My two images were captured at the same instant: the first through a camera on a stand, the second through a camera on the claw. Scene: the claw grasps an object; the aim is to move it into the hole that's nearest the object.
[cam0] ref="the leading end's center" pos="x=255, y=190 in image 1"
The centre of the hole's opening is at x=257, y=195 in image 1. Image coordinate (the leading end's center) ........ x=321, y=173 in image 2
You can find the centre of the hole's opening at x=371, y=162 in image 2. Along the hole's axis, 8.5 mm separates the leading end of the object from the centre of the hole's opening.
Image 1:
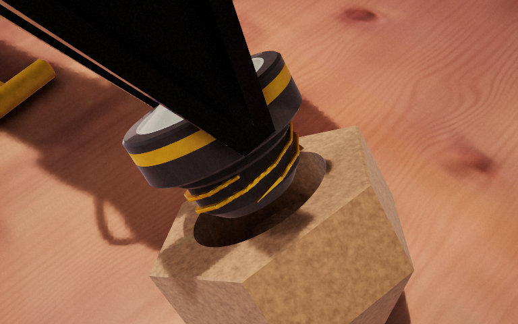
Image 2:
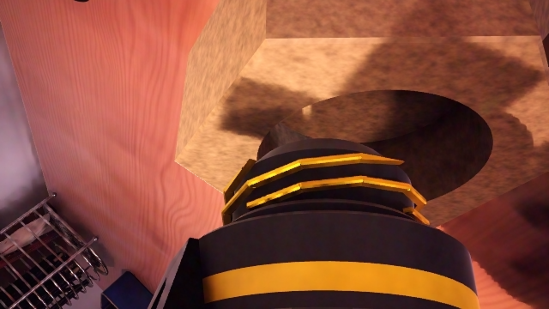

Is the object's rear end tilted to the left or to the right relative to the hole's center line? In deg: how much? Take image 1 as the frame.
1 degree right
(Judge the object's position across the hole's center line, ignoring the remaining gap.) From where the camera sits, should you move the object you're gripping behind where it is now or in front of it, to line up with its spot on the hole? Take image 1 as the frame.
Behind
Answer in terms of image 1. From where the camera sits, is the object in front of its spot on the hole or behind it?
in front
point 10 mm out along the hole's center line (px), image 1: x=243, y=172
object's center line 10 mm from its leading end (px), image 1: x=240, y=164
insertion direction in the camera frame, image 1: [0.48, 0.81, 0.34]
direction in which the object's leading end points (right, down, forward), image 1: [0.46, 0.82, 0.35]
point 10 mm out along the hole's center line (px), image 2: x=375, y=201
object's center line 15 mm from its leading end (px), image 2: x=322, y=242
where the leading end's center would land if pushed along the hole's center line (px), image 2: x=319, y=138
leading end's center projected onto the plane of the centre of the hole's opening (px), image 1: x=268, y=211
